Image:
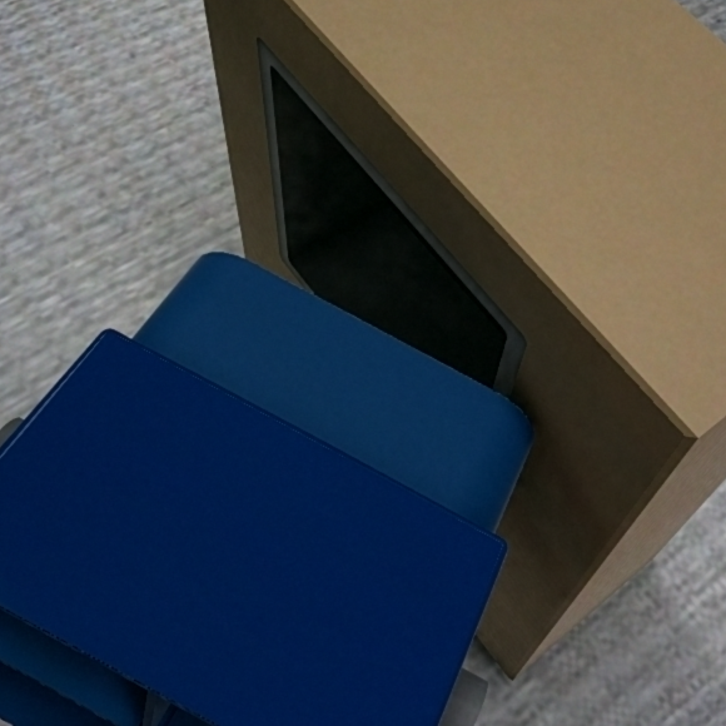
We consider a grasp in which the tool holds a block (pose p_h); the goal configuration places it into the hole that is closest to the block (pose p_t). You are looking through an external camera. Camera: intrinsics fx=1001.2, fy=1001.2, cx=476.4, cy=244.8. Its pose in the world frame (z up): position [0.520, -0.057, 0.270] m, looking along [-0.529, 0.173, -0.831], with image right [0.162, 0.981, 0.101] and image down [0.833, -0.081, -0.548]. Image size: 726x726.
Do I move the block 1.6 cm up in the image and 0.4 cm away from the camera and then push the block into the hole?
No. Tilt the block's tail end 22° up in the image and 20° away from the camera, pivoting on its leading end. Roll it 5° counterclockwise, as seen from its tail end. Then make that move, and guide it straight in.
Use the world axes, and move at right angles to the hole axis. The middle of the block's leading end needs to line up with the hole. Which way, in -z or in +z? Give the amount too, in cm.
+z, 0.3 cm
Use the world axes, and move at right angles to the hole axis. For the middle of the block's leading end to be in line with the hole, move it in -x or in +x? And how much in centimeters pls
-x, 1.4 cm
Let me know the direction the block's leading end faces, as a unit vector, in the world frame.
[-0.83, 0.53, -0.15]
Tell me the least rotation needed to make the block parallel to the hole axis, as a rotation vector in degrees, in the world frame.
[8, 5, -28]
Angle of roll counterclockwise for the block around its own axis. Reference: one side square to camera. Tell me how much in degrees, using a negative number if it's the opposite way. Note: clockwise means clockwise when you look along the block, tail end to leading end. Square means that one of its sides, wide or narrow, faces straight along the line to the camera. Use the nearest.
5
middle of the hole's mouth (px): [375, 289]
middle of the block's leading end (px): [338, 417]
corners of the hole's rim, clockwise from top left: [269, 61], [508, 333], [465, 483], [288, 261]
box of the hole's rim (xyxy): [269, 61, 508, 483]
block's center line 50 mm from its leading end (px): [173, 690]
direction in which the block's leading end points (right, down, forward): [0.37, -0.65, 0.66]
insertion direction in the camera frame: [0.77, -0.48, 0.41]
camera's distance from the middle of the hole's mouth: 18.6 cm
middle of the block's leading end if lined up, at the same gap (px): [286, 343]
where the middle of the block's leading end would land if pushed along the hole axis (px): [426, 358]
